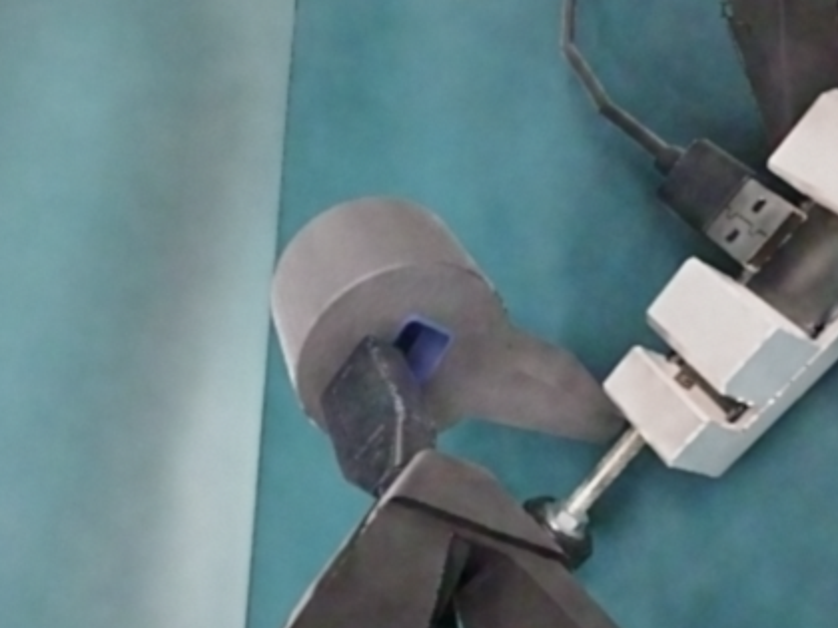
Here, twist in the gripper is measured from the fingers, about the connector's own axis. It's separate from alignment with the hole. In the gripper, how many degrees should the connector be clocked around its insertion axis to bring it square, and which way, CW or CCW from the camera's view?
11° CCW
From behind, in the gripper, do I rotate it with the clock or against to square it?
against
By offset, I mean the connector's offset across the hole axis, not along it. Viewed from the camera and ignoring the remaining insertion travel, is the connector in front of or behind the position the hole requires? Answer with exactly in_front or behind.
in_front
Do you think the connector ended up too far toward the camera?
Yes
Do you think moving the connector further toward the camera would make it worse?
Yes
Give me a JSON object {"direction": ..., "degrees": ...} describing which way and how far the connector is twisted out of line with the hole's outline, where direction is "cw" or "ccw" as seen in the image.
{"direction": "cw", "degrees": 7}
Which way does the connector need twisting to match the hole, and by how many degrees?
Counterclockwise, 7°
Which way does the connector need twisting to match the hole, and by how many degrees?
Counterclockwise, 7°
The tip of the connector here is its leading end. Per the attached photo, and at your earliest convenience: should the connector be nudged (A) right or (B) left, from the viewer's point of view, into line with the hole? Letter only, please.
A
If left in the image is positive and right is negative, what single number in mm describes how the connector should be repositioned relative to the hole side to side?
-9.0 mm
